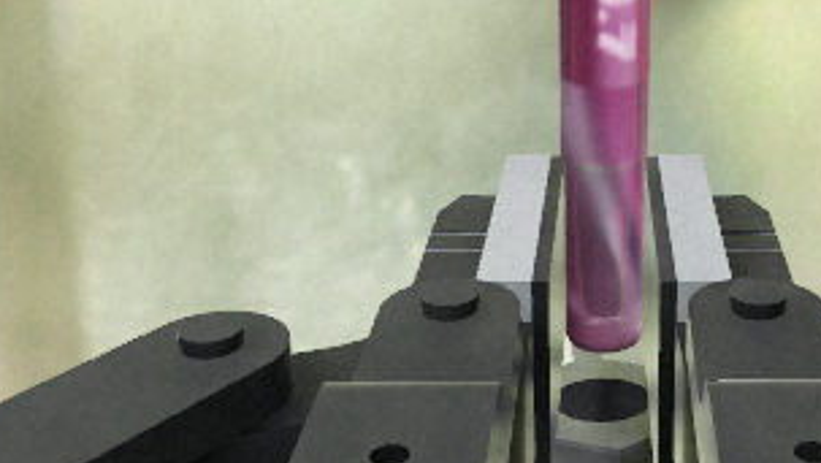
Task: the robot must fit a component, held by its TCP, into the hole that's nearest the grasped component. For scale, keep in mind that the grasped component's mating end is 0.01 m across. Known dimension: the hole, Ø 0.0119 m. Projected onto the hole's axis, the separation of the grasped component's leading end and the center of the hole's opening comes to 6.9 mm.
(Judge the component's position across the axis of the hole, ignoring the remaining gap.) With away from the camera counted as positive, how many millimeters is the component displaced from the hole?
1.9 mm

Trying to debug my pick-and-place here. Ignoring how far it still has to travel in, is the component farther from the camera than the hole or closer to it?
Farther

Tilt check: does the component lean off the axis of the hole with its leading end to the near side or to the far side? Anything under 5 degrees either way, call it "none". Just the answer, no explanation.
far side

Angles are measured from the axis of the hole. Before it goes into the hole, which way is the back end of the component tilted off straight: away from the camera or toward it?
The back end is tilted 7° toward the camera.

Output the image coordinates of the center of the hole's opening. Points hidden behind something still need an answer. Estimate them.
(602, 399)

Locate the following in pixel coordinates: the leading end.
(604, 339)

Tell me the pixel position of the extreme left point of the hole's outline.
(552, 399)

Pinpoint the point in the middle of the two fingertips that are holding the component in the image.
(604, 257)

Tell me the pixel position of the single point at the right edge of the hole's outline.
(652, 398)

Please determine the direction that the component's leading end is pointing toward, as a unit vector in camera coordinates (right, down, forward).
[-0.02, 0.95, 0.32]

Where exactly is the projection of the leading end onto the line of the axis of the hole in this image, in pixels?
(602, 345)

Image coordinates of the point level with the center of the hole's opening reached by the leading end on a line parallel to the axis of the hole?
(604, 392)
